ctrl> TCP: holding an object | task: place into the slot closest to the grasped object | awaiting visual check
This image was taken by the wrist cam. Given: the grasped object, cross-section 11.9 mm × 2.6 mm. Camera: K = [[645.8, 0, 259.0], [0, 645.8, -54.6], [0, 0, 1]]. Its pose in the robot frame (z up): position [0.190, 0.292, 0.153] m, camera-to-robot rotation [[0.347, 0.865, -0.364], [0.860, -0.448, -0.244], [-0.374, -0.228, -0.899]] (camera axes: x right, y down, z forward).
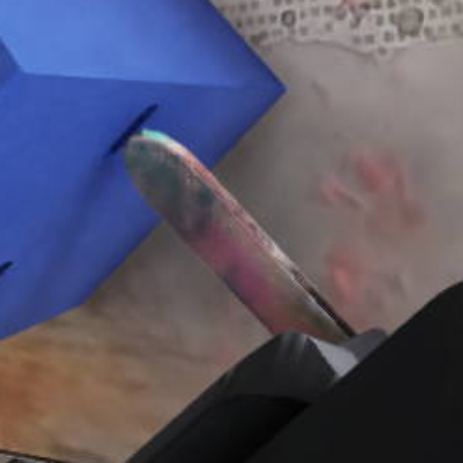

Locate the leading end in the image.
(130, 136)
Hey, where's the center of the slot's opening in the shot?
(130, 131)
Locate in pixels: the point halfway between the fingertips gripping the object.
(378, 399)
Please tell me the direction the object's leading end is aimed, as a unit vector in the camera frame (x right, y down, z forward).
[-0.69, -0.72, 0.06]
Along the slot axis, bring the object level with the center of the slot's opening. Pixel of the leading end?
(125, 128)
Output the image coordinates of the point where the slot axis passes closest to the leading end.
(135, 138)
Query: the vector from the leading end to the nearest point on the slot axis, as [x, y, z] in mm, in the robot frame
[0.3, -0.7, -2.4]
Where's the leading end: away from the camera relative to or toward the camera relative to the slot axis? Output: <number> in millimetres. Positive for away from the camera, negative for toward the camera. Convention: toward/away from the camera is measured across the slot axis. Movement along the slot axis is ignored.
-2.5
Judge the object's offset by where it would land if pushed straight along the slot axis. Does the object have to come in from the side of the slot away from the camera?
No
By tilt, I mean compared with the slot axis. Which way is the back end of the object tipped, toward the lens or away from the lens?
Away from the lens
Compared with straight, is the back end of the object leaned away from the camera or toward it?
Away from the camera
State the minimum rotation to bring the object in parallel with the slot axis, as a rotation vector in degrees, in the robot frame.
[8, -20, 3]
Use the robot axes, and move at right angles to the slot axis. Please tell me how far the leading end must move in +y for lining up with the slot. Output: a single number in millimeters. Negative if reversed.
-0.7
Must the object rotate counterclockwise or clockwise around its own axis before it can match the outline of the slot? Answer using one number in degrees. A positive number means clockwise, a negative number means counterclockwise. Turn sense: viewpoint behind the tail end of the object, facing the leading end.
14
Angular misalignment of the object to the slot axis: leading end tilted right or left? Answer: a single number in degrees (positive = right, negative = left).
-7
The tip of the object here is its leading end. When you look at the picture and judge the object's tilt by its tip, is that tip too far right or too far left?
The tip is too far left.
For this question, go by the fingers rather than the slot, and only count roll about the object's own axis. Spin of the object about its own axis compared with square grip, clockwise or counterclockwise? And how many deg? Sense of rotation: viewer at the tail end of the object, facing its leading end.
counterclockwise, 15°
